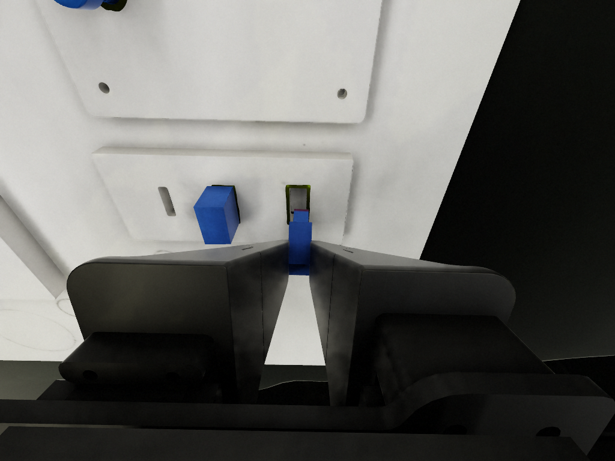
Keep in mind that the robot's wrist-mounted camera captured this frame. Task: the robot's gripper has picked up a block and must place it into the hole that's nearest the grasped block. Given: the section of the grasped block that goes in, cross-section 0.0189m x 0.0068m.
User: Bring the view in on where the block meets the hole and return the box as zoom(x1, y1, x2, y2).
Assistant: zoom(230, 180, 360, 310)
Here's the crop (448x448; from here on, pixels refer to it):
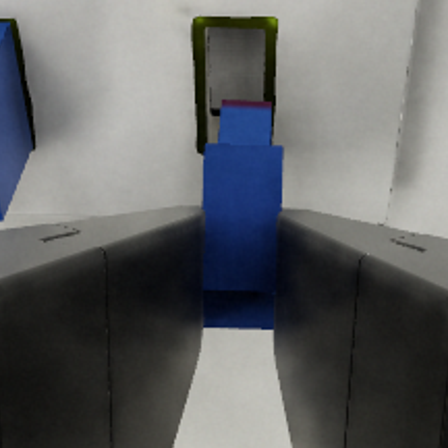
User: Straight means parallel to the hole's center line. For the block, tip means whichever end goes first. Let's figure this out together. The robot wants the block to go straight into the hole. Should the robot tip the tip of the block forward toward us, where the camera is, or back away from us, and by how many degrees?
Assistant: Back away from us, 14.6 degrees.
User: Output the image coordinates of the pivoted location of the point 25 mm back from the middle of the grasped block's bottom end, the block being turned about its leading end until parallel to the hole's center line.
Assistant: [239, 268]
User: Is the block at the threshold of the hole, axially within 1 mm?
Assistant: no
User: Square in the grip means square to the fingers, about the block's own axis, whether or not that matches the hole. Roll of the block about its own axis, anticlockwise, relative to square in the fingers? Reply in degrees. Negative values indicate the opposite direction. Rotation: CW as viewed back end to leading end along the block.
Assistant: -0.6
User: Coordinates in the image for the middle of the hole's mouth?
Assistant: [234, 91]
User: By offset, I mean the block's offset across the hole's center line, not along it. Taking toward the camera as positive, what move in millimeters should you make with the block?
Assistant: 4.1 mm
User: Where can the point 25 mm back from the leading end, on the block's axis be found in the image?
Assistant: [238, 300]
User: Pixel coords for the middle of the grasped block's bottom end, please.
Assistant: [244, 144]
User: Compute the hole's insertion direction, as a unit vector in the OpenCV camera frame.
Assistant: [0.01, -0.62, 0.79]
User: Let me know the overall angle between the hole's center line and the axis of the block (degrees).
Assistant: 14.6°
